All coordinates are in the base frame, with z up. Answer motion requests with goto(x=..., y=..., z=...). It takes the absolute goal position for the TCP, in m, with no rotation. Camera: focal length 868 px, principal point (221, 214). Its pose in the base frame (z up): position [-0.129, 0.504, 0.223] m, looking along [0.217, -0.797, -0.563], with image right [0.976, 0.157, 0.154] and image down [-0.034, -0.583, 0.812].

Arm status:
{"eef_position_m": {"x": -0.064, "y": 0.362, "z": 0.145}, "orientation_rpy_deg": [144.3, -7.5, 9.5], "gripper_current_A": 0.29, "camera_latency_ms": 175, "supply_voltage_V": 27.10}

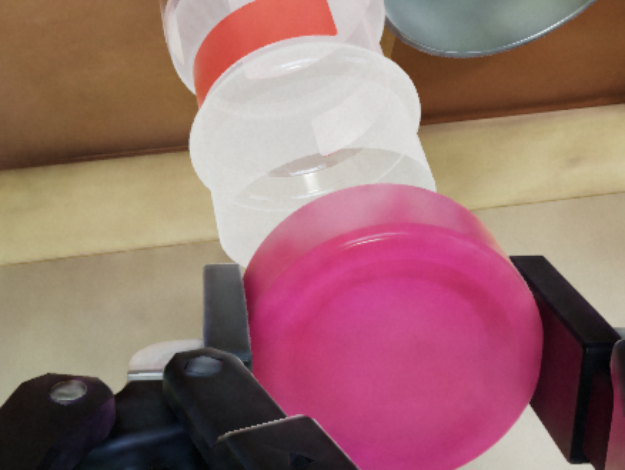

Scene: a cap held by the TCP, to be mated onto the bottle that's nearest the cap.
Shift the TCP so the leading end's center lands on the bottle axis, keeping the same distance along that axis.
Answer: goto(x=-0.068, y=0.361, z=0.145)

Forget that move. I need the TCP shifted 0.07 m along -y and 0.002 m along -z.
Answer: goto(x=-0.064, y=0.292, z=0.143)
